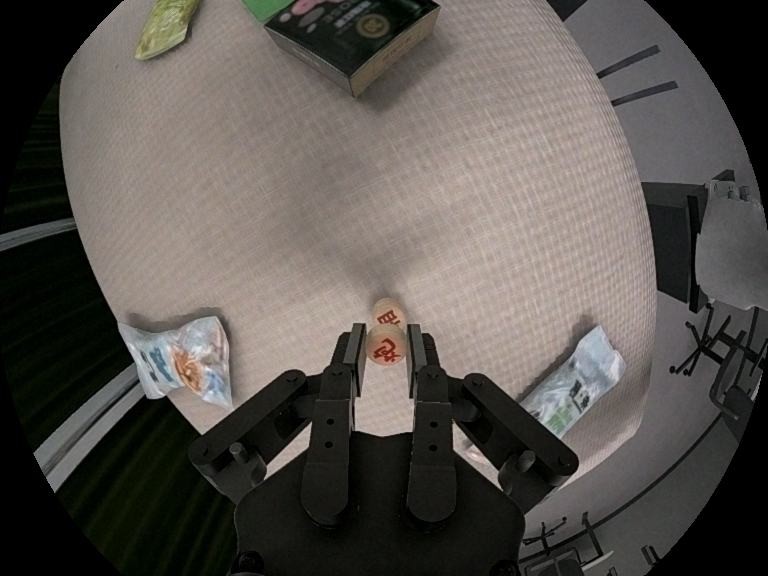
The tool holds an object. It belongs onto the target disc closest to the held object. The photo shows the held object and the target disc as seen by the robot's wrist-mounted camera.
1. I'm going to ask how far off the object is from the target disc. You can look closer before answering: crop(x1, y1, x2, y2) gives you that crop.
crop(340, 260, 460, 380)
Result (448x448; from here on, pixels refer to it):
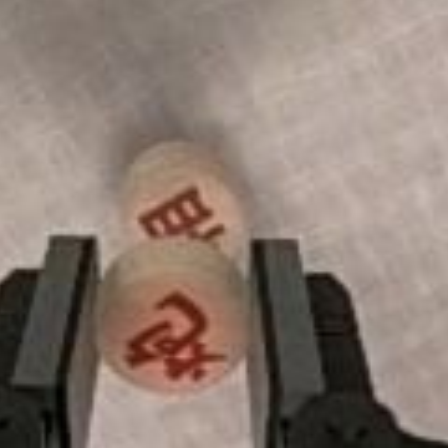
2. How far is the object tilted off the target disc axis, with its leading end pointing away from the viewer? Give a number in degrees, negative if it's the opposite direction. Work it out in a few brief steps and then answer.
Leading end at (173, 297)
10 mm back along its center line: (172, 334)
If it were straight, that would be at (172, 329)
The difference has a component of 5.2 px away from the viewer
At about 5.84 px/mm, that's 5.2 / 5.84 = 0.9 mm
Its rear end leans asin(0.9 / 10) = 5° that way, so its leading end points toward the viewer
=> -5
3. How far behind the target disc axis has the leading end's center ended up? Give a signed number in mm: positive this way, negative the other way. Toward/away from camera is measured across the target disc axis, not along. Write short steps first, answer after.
Leading end at (173, 297), target disc at (183, 231)
Gap along the axis ≈ 35.6 mm
Pushed straight on, it lands at (176, 206)
Its miss has a component of 24.2 px toward the viewer
Scale that way ≈ 4.83 px/mm
Offset = 24.2 / 4.83 = 5.0 mm
=> -5.0
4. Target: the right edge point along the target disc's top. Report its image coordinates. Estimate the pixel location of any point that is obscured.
(245, 232)
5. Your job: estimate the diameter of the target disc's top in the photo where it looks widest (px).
122 px
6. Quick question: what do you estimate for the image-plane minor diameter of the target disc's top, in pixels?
110 px
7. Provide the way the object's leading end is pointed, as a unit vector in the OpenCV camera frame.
[0.03, -0.38, 0.92]
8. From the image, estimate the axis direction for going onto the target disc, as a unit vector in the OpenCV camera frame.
[0.02, -0.30, 0.95]
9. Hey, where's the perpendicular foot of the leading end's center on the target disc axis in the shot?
(182, 325)
